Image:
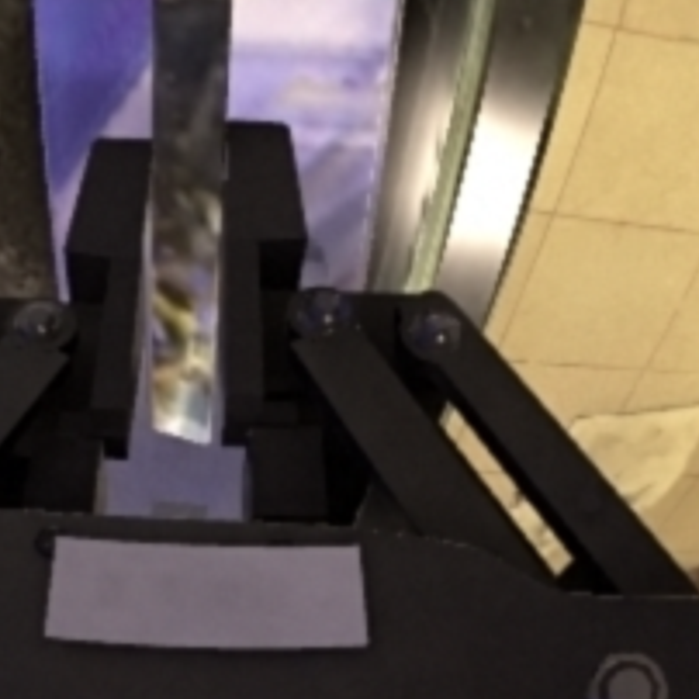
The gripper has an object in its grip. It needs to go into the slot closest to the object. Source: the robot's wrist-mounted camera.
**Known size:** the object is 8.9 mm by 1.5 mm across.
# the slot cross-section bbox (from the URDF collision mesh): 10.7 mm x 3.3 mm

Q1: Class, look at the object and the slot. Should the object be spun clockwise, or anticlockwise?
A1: anticlockwise
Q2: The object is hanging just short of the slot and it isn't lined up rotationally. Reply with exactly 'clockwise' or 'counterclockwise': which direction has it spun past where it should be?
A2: clockwise
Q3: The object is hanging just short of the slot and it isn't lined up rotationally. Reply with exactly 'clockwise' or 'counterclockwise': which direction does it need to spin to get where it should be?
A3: counterclockwise
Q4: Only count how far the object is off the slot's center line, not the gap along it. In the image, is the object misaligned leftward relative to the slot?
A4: No
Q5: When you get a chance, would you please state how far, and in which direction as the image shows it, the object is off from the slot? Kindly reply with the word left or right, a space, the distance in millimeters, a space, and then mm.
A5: right 1.3 mm
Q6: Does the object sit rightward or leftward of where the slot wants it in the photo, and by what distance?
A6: Rightward, 1.3 mm
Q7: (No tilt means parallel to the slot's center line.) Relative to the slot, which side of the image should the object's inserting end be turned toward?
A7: Right
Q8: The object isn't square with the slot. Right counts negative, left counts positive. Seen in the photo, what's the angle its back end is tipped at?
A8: -2°
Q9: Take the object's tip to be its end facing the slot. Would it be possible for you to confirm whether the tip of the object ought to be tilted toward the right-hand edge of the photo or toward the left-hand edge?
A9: It ought to be tilted toward the right-hand edge.
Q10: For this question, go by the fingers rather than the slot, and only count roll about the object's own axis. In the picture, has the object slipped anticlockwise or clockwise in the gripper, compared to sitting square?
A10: clockwise
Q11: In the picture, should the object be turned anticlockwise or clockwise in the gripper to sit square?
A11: anticlockwise
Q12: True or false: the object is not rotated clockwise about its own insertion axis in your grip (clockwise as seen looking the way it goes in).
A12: False
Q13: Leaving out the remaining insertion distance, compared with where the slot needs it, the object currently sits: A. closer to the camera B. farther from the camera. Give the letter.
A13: A
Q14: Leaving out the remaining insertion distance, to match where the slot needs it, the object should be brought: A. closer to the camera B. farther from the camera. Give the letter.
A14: B
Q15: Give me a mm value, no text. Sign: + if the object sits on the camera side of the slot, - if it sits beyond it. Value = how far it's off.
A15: 6.1
